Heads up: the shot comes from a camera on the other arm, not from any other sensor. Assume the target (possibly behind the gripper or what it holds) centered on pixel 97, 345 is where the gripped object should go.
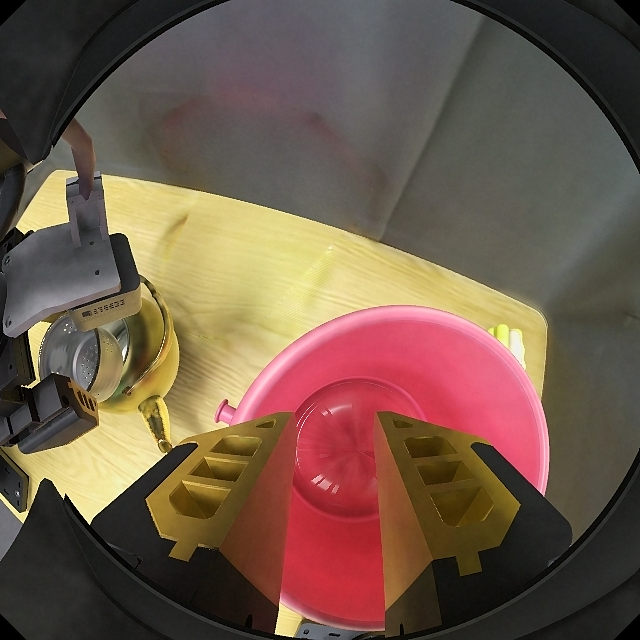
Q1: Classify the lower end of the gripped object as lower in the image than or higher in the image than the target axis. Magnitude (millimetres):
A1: lower, 18.3 mm

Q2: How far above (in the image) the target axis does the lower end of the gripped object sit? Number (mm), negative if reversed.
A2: -18.3

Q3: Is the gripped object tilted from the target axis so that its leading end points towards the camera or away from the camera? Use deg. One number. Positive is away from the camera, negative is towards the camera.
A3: 0

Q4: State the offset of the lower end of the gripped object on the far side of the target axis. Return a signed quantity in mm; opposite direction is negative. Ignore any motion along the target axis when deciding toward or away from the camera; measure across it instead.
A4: -19.8
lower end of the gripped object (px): (97, 366)
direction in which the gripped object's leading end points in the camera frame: [-0.05, 0.28, 0.96]
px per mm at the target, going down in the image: 1.0
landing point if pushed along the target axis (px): (107, 368)
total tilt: 1°
